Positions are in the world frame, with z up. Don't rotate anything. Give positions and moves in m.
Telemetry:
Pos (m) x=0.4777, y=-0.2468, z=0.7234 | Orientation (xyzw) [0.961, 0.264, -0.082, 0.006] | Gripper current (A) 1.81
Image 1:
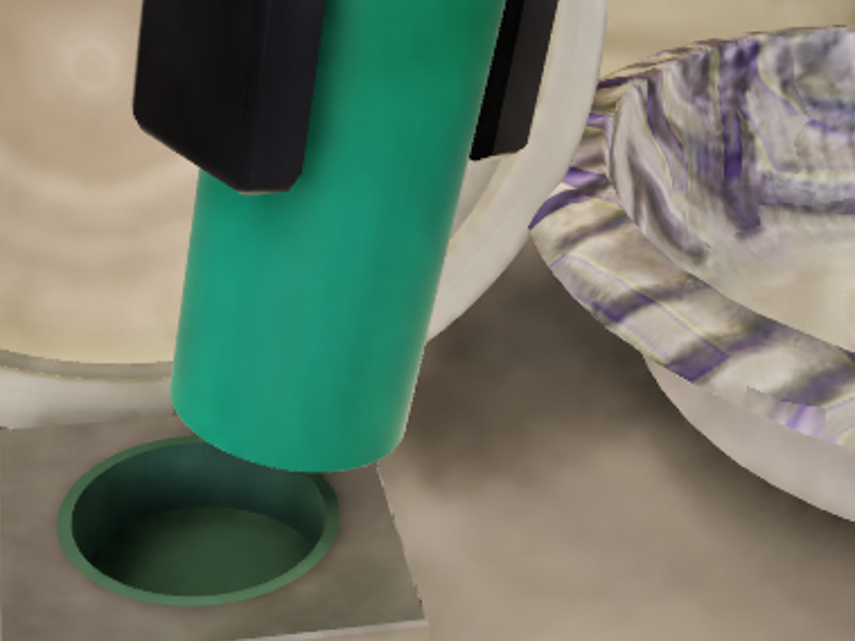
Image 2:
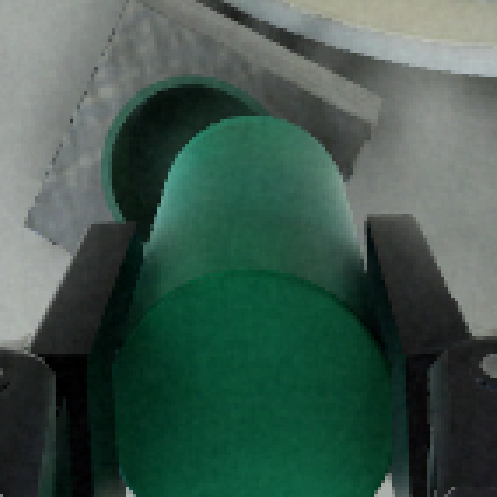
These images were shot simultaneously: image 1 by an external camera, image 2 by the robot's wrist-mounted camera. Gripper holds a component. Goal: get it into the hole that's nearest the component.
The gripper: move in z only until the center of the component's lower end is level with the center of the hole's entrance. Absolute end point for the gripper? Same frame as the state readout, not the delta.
x=0.4777, y=-0.2468, z=0.7116
